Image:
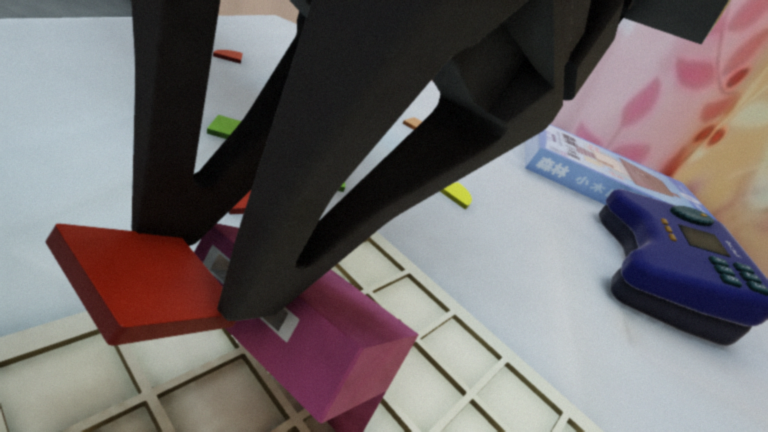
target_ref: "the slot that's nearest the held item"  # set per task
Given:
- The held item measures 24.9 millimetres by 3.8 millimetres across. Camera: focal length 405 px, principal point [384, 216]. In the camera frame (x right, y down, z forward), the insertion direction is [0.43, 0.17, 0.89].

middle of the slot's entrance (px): [246, 289]
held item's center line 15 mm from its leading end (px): [139, 279]
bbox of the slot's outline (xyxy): [210, 252, 288, 331]
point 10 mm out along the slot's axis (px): [211, 289]
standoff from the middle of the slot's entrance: 9 mm
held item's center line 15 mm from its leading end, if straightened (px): [137, 276]
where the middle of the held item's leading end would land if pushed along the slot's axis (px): [239, 280]

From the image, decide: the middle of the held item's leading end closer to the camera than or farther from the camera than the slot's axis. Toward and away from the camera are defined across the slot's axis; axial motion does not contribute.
farther

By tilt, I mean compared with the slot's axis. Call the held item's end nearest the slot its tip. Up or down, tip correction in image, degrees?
Down 2°

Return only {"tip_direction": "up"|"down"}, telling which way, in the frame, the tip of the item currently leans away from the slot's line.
{"tip_direction": "up"}

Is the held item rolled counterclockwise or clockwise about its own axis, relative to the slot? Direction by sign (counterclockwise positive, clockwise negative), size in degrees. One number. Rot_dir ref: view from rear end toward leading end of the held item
-9

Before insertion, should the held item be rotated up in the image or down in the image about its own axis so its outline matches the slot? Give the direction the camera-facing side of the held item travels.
up

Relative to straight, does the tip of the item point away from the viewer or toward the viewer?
away

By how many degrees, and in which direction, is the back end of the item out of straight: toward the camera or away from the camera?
2°, toward the camera

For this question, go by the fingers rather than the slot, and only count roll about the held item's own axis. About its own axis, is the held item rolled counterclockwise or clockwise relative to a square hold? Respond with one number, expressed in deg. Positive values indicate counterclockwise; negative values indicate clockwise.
-4
